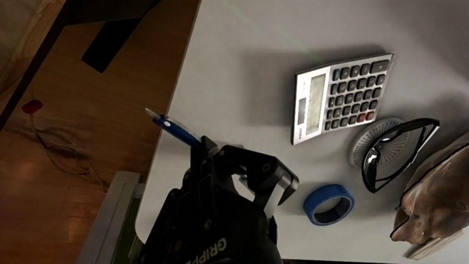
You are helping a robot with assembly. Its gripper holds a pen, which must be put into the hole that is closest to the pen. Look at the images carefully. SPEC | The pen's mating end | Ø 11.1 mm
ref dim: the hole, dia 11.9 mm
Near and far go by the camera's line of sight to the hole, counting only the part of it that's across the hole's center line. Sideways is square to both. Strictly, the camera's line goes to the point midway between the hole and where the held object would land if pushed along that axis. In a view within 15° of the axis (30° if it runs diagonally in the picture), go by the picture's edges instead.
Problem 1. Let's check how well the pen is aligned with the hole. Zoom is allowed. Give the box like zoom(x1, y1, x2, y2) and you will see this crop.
zoom(200, 120, 300, 220)
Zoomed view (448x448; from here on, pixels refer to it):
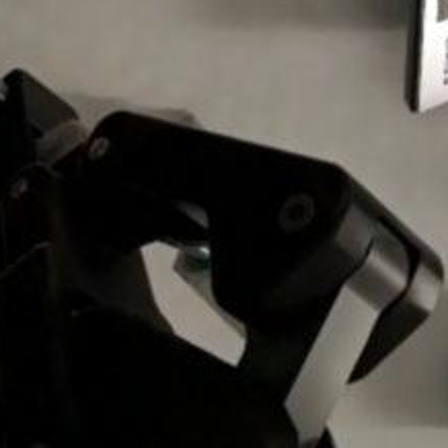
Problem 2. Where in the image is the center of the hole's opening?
(203, 251)
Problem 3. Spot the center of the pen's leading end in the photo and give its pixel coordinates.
(210, 255)
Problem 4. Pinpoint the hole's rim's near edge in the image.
(214, 262)
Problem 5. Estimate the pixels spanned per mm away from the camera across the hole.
2.5
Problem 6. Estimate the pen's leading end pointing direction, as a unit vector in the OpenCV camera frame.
[0.64, 0.52, 0.57]
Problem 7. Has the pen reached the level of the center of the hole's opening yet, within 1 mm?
Yes
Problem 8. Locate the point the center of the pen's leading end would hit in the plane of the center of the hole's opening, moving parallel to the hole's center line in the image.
(211, 256)
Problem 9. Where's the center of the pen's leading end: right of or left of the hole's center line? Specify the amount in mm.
Right, 1 mm
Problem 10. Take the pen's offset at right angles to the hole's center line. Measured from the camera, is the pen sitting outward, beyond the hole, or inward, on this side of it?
Inward
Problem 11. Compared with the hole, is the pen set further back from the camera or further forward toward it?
Further forward
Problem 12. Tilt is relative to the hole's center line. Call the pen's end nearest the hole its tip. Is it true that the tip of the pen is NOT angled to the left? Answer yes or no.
yes
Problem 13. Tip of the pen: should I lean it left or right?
Left.
